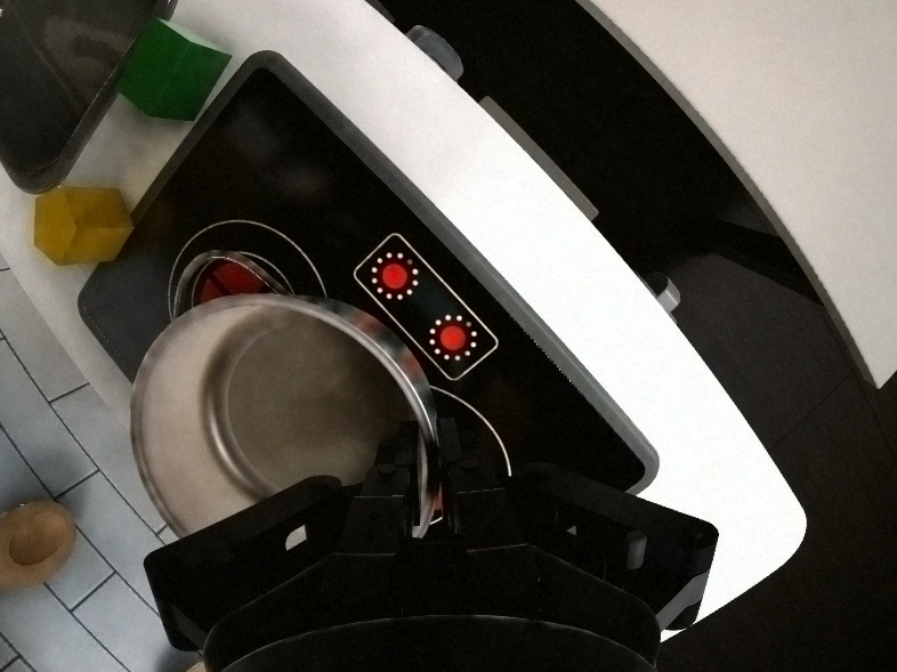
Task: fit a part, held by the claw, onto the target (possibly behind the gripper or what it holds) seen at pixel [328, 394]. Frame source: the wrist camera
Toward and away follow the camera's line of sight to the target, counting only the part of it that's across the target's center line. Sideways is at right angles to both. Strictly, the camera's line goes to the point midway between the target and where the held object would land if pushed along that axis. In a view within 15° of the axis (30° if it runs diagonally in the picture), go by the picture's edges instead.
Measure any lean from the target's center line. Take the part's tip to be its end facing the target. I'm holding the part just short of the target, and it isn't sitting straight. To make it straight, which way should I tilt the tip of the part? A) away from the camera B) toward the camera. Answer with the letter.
B
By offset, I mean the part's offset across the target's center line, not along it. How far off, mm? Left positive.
-1.9 mm
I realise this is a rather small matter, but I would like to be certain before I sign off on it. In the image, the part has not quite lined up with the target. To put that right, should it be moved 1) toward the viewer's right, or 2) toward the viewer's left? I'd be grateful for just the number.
2
